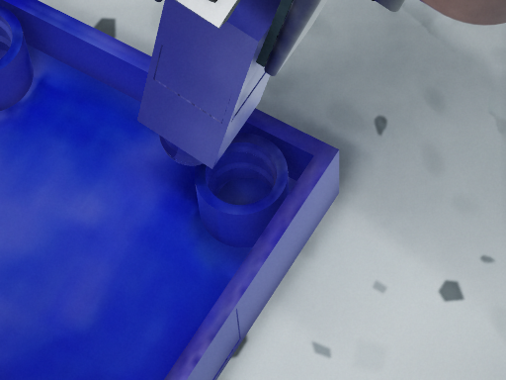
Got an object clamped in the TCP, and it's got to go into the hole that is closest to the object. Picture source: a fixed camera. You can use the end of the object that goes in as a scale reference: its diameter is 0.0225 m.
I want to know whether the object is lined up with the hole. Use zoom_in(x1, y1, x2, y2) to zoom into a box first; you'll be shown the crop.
zoom_in(20, 0, 300, 280)
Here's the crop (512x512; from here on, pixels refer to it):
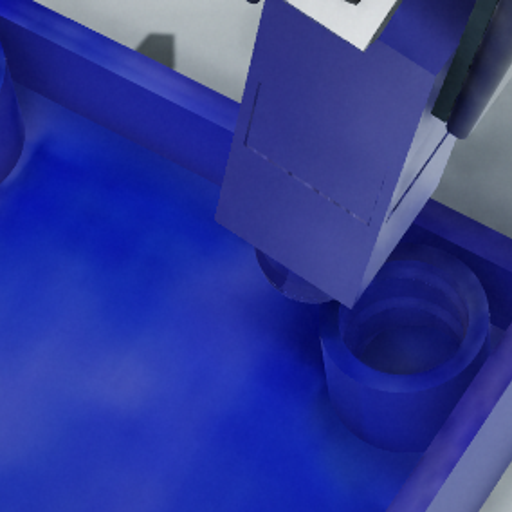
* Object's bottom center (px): (310, 253)
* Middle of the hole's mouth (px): (403, 316)
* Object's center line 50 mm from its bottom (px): (343, 148)
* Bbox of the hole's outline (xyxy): [338, 260, 469, 374]
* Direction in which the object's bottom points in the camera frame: [-0.15, 0.34, 0.93]
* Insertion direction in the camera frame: [0.04, 0.48, 0.88]
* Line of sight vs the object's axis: 23 degrees
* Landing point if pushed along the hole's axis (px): (313, 274)

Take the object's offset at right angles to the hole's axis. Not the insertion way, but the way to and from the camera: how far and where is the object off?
11.8 mm too far from the camera

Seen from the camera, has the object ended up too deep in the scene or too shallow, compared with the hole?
Too deep

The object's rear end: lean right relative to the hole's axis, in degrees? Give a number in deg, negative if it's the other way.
10

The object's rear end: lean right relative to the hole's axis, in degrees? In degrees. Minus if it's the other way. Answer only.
10

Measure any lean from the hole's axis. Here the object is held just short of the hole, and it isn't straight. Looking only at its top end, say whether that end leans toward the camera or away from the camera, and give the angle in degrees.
Toward the camera, 10°

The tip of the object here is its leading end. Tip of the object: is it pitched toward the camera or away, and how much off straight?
Away, 10°
